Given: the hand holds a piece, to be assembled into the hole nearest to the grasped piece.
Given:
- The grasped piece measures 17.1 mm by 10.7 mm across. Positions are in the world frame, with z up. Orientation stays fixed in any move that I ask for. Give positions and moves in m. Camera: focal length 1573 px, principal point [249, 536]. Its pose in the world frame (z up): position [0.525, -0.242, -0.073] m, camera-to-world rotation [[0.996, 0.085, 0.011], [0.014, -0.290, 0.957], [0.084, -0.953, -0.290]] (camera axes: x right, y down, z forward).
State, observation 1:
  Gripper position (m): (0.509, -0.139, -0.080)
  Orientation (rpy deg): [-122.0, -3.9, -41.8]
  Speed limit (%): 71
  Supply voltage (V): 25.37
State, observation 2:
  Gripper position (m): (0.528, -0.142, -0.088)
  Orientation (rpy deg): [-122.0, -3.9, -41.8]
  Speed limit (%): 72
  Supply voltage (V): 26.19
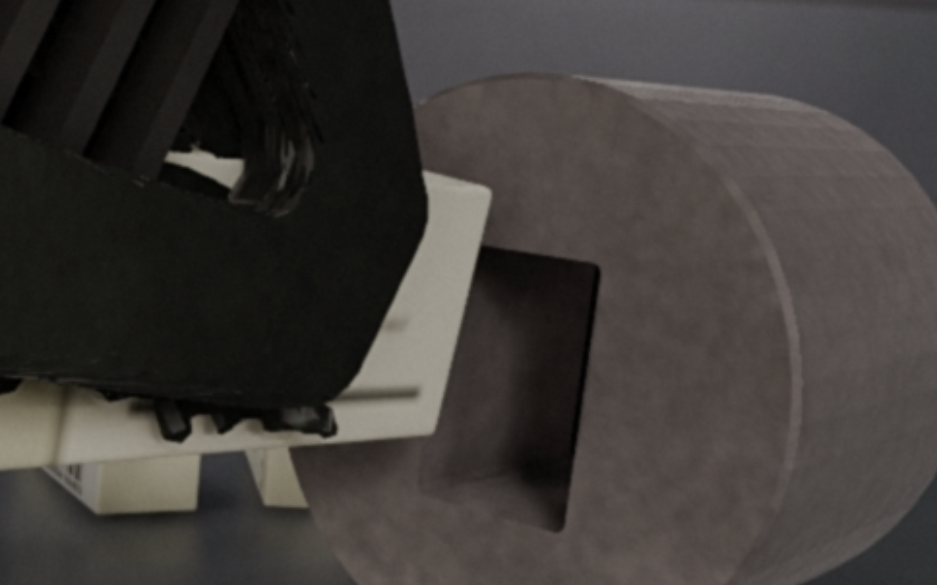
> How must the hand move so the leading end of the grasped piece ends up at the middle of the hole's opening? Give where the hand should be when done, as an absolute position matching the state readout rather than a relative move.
(0.536, -0.138, -0.094)
